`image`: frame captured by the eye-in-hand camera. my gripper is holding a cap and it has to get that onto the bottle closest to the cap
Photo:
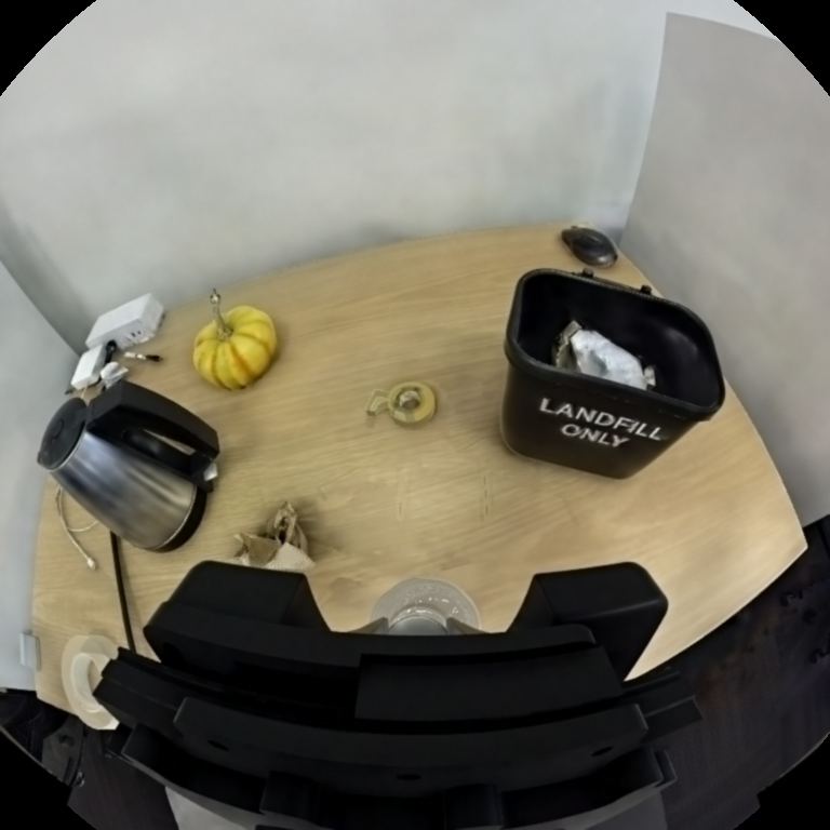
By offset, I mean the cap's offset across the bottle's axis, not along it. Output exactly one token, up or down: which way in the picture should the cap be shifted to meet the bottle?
up
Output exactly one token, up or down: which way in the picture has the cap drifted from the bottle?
down
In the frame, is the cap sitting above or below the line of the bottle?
Below
